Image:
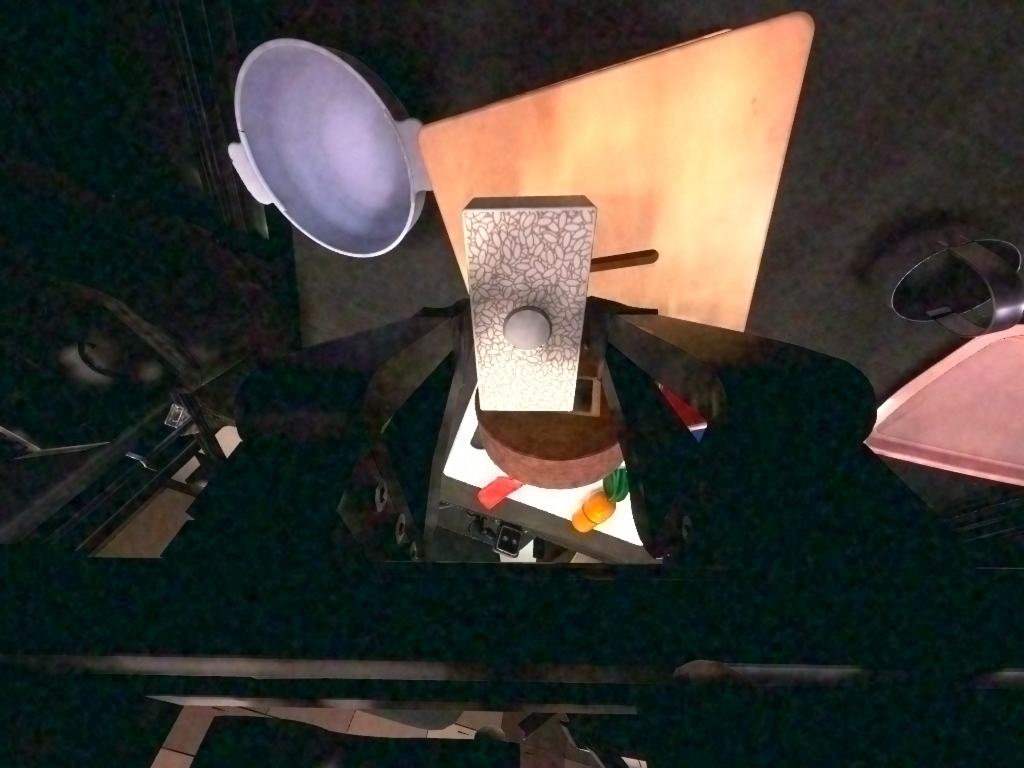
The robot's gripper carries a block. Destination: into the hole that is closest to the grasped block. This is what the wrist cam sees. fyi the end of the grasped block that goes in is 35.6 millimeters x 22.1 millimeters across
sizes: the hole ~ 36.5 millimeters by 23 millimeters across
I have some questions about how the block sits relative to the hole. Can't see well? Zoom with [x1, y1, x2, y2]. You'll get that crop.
[230, 120, 660, 550]
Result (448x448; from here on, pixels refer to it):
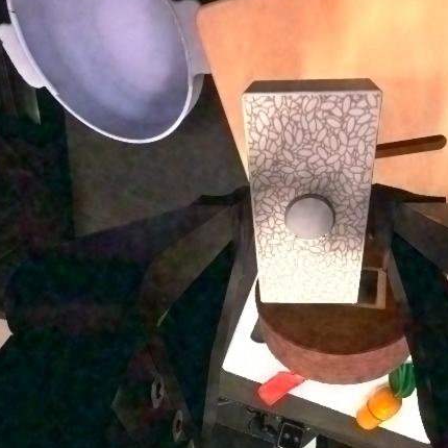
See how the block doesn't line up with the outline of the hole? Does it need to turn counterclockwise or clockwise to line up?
clockwise
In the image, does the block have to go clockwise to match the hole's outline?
Yes.
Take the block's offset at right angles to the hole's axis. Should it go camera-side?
No.
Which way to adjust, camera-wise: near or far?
Far.
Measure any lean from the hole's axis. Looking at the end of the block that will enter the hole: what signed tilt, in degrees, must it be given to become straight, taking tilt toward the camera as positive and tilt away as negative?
-6°
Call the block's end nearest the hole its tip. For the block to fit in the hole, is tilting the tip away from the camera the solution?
Yes
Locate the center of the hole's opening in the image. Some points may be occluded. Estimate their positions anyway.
(338, 283)
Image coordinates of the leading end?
(308, 285)
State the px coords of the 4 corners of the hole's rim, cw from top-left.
(305, 265), (378, 270), (376, 304), (296, 297)
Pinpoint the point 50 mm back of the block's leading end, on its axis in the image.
(310, 157)
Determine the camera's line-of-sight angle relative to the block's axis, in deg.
53 degrees
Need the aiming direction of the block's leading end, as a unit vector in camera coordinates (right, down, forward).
[0.01, 0.81, 0.58]
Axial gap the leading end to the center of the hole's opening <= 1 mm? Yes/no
No
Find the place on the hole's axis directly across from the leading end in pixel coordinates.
(339, 247)
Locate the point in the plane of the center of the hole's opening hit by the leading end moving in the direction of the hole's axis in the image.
(310, 321)
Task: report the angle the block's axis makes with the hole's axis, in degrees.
7 degrees
